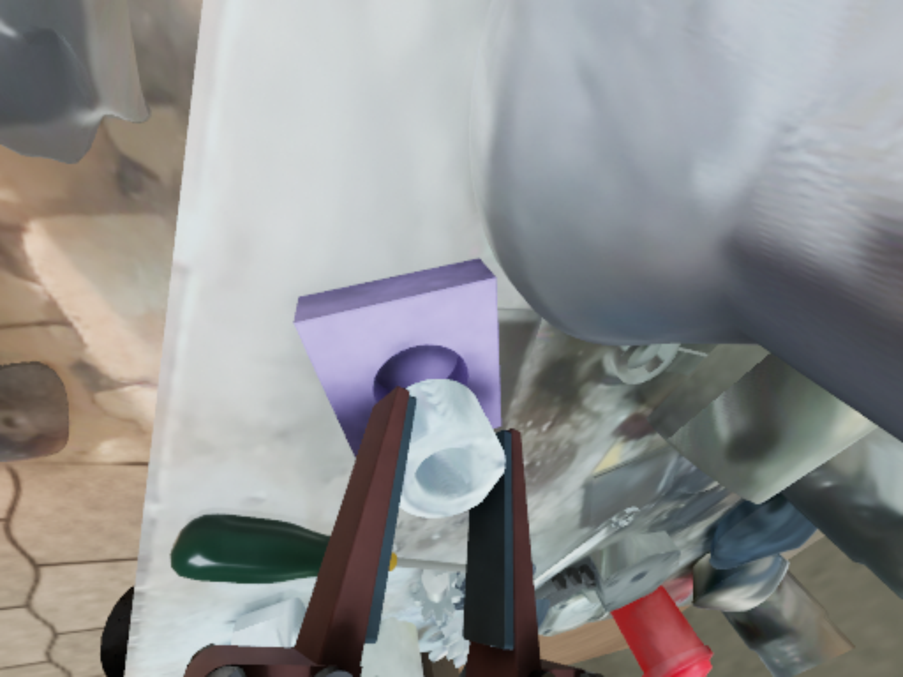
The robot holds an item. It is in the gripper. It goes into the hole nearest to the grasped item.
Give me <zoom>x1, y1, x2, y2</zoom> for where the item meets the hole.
<zoom>280, 280, 530, 530</zoom>
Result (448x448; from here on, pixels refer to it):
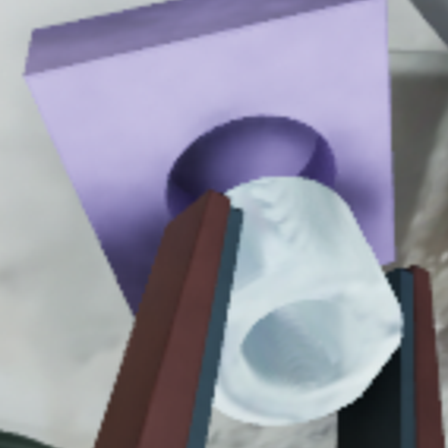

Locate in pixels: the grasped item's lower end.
[273, 252]

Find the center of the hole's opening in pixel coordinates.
[253, 186]

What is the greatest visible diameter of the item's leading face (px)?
177 px

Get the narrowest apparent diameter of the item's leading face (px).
139 px

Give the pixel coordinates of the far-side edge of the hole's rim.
[270, 242]

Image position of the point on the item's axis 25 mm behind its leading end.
[298, 338]

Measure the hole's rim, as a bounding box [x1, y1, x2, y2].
[165, 115, 335, 247]

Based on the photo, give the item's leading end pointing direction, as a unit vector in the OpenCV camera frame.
[-0.23, -0.41, 0.88]

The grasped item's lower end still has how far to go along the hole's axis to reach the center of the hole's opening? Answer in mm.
17.7 mm

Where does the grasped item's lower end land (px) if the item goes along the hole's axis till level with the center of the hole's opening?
[257, 197]

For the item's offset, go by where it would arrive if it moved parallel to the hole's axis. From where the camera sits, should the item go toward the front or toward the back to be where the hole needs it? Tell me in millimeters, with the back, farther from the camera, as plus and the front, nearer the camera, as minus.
-3.7 mm

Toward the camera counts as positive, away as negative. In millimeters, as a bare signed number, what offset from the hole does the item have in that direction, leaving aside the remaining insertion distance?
-3.7

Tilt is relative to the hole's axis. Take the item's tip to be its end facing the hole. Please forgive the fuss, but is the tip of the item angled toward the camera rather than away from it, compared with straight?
No

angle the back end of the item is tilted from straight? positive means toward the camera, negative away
+10°

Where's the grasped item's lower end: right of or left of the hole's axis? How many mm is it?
Right, 0.1 mm

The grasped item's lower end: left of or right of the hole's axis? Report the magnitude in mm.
Right, 0.1 mm

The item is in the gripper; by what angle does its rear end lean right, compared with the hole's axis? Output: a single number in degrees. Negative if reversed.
0
